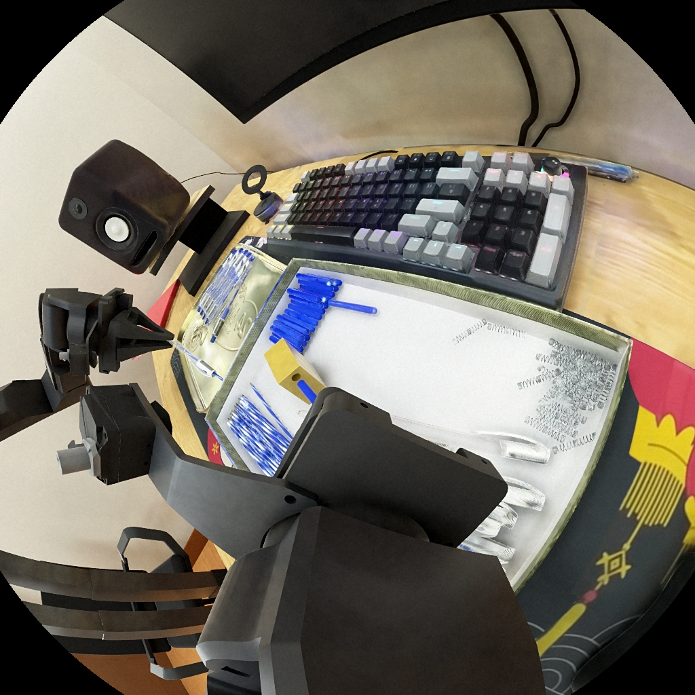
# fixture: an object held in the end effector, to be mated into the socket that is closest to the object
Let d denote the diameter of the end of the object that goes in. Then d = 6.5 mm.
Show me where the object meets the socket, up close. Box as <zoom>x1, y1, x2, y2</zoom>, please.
<zoom>230, 350, 330, 450</zoom>
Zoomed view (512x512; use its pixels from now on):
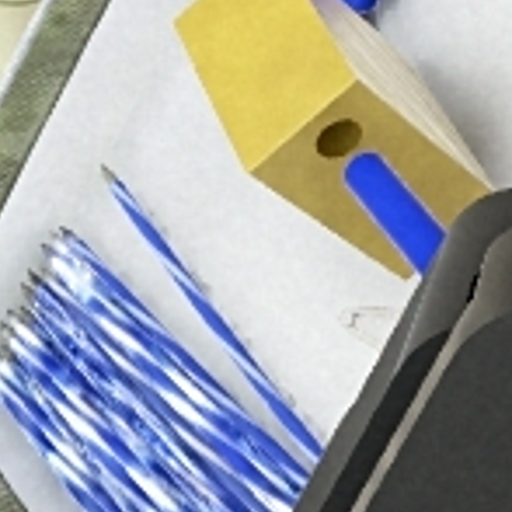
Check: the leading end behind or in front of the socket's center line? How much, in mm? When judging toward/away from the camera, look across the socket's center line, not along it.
behind, 1.4 mm
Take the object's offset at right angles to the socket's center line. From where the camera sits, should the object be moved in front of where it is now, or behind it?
in front
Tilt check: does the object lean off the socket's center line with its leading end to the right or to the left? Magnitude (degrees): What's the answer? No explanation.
left, 7°
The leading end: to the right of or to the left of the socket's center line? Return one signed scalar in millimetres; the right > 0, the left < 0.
0.8
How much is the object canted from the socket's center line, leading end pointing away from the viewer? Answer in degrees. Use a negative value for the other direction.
5
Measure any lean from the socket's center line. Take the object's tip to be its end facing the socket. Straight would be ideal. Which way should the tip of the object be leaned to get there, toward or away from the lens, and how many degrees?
Toward the lens, 5°
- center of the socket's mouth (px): (339, 139)
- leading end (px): (363, 169)
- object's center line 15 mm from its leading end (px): (413, 229)
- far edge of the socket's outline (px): (347, 153)
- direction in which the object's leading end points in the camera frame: [-0.57, -0.45, 0.69]
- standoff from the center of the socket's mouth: 6.2 mm
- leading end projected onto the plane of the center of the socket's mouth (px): (346, 142)
